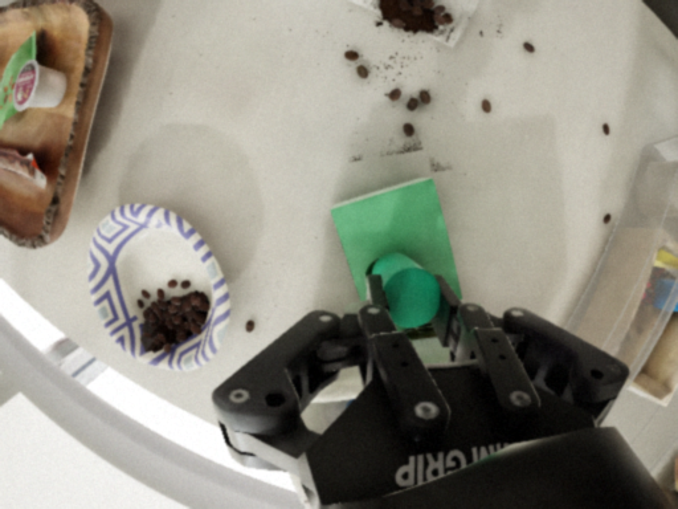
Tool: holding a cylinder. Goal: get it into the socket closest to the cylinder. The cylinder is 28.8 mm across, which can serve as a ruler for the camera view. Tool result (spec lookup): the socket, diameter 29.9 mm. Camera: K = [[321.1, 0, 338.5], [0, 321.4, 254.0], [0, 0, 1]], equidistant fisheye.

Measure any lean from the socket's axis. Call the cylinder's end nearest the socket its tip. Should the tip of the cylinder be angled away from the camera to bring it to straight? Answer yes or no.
no
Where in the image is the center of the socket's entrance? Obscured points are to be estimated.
[387, 278]
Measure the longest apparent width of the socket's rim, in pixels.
45 px
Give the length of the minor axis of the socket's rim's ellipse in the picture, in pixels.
43 px
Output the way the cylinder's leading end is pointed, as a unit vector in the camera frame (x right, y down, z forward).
[0.03, -0.12, 0.99]
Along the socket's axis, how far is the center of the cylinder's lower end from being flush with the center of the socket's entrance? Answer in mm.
Can't tell exactly from this far: probably 0 to 10 mm. A closer look would help.
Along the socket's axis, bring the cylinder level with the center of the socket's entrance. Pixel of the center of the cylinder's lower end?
[393, 273]
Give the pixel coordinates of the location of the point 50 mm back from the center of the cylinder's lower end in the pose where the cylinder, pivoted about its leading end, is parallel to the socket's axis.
[404, 304]
